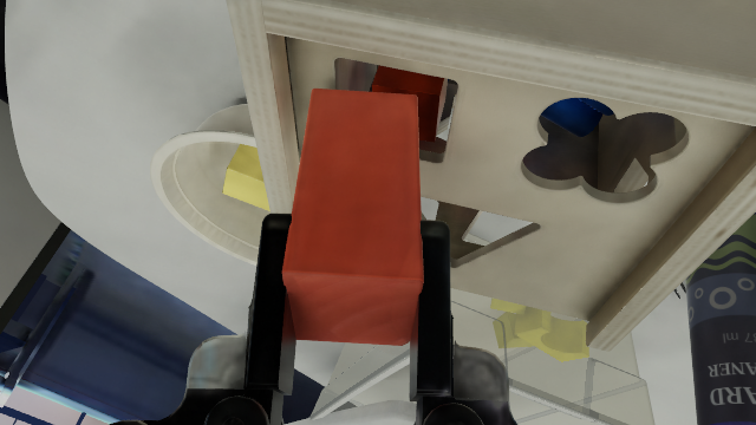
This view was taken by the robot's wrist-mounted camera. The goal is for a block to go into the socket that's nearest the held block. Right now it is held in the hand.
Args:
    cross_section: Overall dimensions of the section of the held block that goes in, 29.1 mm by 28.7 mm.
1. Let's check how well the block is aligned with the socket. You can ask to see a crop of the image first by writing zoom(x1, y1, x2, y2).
zoom(200, 10, 580, 390)
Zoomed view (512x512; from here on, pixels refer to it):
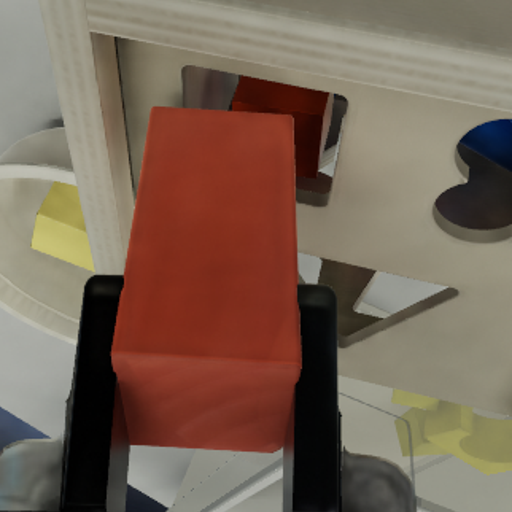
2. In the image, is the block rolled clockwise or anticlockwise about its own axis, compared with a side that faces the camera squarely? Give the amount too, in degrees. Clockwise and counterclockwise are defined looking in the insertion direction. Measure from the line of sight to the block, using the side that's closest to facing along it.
Anticlockwise, 1°
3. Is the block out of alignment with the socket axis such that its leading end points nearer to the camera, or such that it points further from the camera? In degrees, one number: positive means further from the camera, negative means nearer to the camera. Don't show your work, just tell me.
8
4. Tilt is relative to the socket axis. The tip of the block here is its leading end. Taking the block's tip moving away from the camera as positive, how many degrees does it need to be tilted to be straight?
-8°
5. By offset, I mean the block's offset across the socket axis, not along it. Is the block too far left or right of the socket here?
left
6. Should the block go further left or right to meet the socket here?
right
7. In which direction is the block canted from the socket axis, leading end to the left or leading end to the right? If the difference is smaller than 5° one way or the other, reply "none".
Left
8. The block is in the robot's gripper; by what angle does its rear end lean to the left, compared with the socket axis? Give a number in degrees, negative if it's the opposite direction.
-11
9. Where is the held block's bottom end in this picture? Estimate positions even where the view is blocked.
[220, 162]
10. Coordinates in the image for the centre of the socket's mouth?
[259, 141]
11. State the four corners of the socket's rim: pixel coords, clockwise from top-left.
[181, 63], [350, 96], [326, 208], [185, 178]
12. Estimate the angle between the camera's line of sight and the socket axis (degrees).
46°
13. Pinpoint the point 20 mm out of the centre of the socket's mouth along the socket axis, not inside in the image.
[237, 209]
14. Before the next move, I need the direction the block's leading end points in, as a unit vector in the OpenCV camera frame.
[0.03, -0.76, 0.64]
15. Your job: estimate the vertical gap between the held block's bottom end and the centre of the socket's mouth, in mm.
8 mm
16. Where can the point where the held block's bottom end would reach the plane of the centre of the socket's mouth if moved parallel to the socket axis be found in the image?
[230, 135]
